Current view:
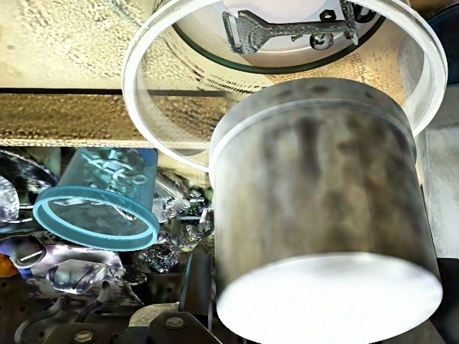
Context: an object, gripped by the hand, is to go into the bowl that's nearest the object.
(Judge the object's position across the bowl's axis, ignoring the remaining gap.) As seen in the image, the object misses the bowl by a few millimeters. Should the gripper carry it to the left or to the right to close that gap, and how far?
To the left, 10.3 mm

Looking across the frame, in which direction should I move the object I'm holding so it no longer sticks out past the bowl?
To the left.

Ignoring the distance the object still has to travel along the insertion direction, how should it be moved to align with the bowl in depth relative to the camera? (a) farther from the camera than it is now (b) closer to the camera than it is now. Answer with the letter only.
b

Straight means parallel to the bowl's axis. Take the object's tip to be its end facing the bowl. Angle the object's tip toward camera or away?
toward

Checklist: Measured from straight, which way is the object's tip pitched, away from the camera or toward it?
The tip is pitched 9.0° away from the camera.

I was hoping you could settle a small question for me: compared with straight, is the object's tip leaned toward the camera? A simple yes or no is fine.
No

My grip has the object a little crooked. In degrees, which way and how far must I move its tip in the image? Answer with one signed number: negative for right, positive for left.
-3.1°

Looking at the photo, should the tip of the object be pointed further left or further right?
It should be pointed further right.
